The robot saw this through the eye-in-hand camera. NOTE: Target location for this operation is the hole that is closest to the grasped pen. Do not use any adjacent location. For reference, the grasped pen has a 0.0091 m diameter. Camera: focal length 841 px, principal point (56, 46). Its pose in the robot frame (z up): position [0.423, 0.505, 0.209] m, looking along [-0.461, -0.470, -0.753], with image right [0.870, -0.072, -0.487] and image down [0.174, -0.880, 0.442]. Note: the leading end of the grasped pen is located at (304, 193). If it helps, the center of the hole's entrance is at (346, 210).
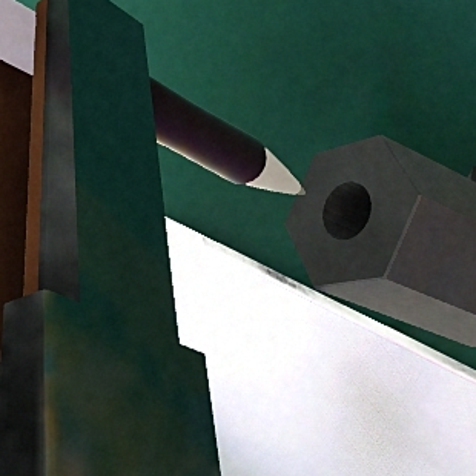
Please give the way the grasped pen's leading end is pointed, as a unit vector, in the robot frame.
[0.40, -0.68, -0.62]

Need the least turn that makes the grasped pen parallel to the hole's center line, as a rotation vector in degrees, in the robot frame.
[0, -9, 10]

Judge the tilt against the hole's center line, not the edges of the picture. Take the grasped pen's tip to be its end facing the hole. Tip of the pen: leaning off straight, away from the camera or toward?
Away
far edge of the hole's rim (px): (325, 201)
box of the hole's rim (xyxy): [322, 181, 371, 239]
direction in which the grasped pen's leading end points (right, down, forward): [0.70, 0.39, 0.60]

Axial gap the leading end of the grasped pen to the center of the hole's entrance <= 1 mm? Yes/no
no
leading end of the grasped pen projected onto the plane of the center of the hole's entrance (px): (346, 211)
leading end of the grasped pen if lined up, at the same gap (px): (303, 191)
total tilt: 13°
